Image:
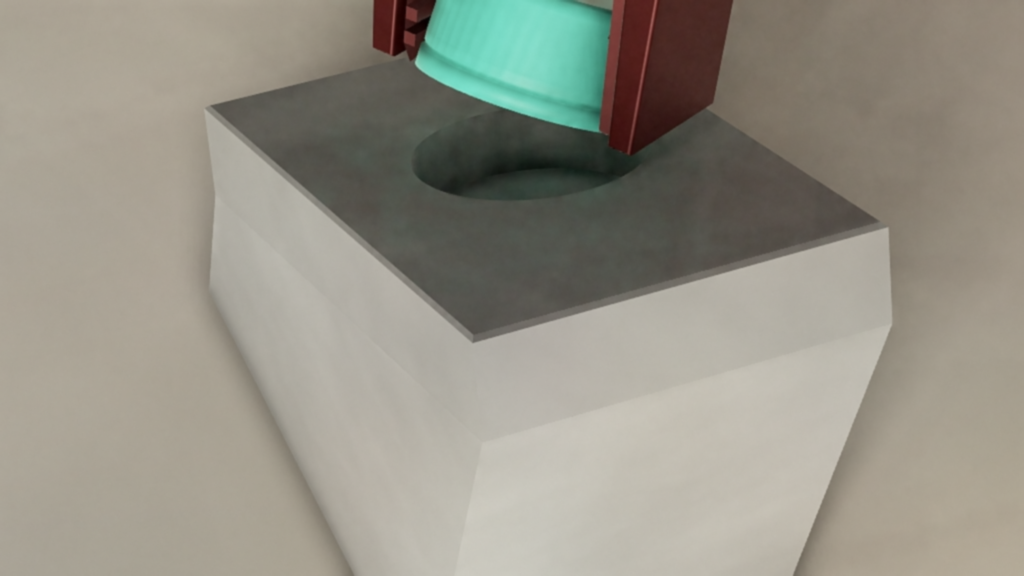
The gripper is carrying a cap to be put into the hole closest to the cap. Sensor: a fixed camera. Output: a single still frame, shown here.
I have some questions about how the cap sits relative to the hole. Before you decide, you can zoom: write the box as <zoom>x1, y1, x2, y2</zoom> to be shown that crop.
<zoom>270, 0, 780, 510</zoom>
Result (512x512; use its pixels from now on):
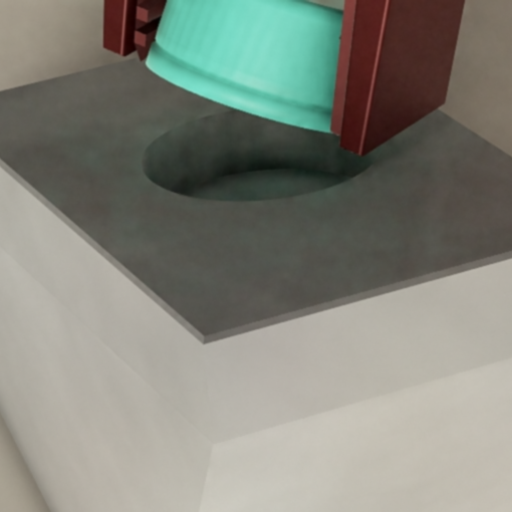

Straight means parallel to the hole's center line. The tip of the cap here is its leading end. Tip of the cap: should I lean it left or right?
Right.

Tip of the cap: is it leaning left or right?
Left.

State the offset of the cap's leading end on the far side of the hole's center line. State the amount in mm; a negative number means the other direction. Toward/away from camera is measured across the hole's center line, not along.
-0.5

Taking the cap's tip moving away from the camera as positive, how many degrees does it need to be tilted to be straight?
12°

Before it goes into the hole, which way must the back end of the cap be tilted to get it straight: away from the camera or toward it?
The back end must be tilted 12° toward the camera.

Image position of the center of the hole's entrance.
(261, 152)

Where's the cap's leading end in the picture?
(255, 96)

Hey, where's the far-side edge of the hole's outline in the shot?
(257, 107)

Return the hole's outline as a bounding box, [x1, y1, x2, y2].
[141, 106, 382, 200]

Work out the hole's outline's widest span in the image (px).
242

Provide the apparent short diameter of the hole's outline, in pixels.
93

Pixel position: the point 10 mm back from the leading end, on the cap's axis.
(275, 30)

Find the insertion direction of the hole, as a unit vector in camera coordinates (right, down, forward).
[0.08, 0.90, 0.42]

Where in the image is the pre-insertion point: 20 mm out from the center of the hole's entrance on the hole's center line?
(250, 24)

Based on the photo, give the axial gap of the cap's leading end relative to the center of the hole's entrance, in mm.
9.1

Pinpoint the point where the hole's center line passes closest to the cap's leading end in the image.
(256, 94)

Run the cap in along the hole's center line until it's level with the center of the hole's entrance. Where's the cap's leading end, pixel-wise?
(260, 153)

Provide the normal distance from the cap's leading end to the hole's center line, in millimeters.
0.5
